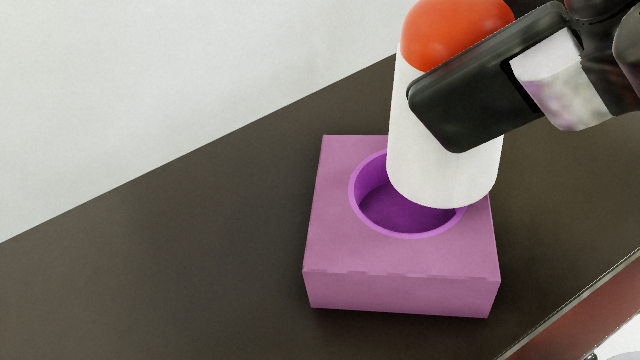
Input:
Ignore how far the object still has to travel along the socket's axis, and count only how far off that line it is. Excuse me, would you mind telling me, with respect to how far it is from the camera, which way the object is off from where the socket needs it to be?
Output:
Too far from the camera
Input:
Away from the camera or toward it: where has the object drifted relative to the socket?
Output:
Away from it
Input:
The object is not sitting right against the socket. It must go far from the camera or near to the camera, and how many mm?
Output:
Near to the camera, by 6 mm.
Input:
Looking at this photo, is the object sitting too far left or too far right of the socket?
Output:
It's sitting too far right.
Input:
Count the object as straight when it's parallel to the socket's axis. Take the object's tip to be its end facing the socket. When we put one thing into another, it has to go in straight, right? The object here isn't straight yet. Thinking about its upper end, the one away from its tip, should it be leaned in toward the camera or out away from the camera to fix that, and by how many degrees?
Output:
In toward the camera, 3.1 degrees.
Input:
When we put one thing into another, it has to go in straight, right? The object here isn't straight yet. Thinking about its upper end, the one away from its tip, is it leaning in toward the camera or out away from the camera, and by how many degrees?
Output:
Out away from the camera, 3.1 degrees.
